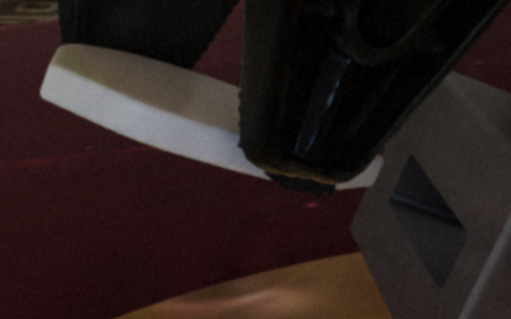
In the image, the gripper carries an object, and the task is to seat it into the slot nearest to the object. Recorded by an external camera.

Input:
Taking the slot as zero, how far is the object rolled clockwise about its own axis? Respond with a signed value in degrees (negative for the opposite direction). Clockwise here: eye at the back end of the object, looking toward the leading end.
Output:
-2
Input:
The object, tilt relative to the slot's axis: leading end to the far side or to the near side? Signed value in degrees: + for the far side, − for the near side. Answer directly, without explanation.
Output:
27
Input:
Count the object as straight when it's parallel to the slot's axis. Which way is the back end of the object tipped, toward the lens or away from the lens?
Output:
Toward the lens
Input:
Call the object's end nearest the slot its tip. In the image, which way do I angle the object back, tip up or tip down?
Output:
Tip down
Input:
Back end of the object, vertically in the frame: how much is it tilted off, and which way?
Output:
4°, down
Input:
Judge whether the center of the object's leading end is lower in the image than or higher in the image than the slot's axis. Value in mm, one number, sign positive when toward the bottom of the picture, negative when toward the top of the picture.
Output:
-3.7
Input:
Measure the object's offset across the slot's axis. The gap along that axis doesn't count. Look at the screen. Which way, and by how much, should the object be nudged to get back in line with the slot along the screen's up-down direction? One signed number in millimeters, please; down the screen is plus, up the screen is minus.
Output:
+3.7 mm
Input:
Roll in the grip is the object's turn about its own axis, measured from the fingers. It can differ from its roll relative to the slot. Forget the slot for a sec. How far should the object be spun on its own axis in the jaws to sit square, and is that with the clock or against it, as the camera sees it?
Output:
5 degrees against the clock
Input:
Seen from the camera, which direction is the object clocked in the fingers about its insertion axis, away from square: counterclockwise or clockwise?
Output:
clockwise
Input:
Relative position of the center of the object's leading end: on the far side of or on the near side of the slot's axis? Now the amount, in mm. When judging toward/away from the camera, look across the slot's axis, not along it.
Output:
10.3 mm to the far side
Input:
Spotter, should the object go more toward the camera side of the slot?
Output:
Yes
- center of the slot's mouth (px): [424, 217]
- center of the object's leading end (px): [353, 155]
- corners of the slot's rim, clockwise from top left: [410, 152], [469, 234], [440, 293], [387, 203]
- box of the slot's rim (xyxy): [387, 152, 469, 293]
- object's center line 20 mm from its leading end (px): [214, 119]
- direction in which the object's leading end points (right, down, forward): [0.81, 0.09, 0.58]
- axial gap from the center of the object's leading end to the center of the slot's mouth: 7.1 mm
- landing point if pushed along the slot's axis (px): [410, 176]
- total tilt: 27 degrees
